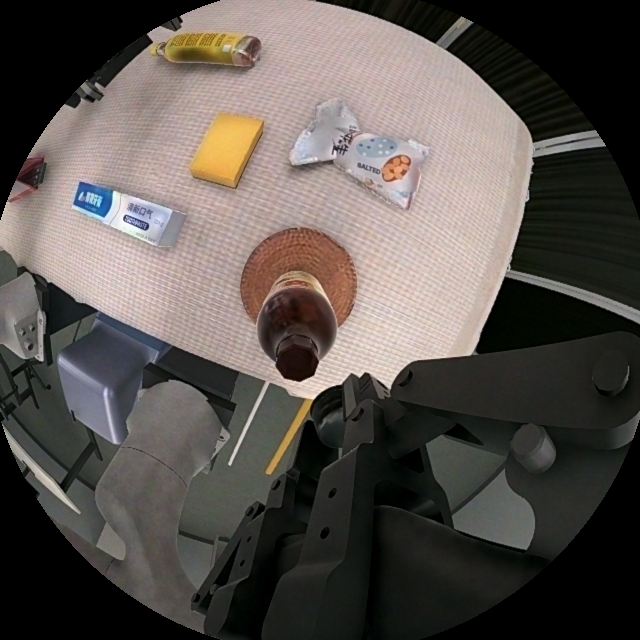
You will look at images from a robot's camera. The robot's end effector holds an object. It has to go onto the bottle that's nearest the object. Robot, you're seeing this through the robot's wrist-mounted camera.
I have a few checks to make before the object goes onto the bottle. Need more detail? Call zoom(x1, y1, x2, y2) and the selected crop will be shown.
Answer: zoom(230, 300, 430, 500)
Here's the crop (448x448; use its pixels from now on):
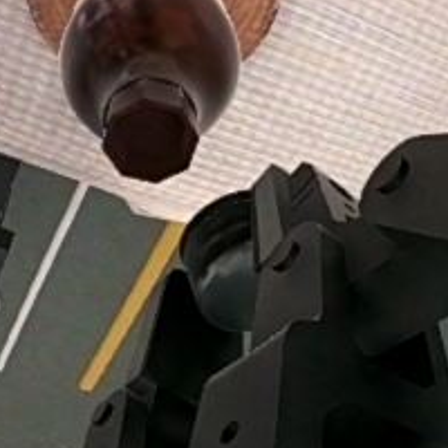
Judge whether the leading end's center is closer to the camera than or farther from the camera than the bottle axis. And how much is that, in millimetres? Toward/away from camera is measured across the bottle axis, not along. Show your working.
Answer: Leading end at (241, 239), bottle at (150, 143)
Gap along the axis ≈ 15.6 mm
Pushed straight on, it lands at (231, 201)
Its miss has a component of 69.1 px farther from the camera
Scale that way ≈ 3.34 px/mm
Offset = 69.1 / 3.34 = 20.7 mm
Answer: 20.7 mm farther
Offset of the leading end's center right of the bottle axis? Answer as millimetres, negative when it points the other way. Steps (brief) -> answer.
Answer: Leading end at (241, 239), bottle at (150, 143)
Gap along the axis ≈ 15.6 mm
Pushed straight on, it lands at (231, 201)
Its miss has a component of 71.2 px right
Scale that way ≈ 4.02 px/mm
Offset = 71.2 / 4.02 = 17.7 mm
Answer: 17.7
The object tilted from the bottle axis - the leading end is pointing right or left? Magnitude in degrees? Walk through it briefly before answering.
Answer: Leading end at (241, 239)
10 mm back along its center line: (254, 267)
If it were straight, that would be at (248, 267)
The difference has a component of 5.8 px right
At about 4.55 px/mm, that's 5.8 / 4.55 = 1.3 mm
Its tail end leans asin(1.3 / 10) = 7° that way, so its leading end points left
Answer: 7 degrees left
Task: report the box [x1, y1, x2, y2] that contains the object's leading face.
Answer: [178, 188, 299, 282]
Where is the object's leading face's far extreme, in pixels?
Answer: (244, 279)
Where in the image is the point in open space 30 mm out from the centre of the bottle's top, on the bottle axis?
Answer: (152, 219)
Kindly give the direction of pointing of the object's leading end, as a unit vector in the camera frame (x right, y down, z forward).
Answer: [-0.23, -0.35, 0.91]
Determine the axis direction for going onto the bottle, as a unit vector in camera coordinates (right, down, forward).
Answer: [-0.10, -0.31, 0.94]
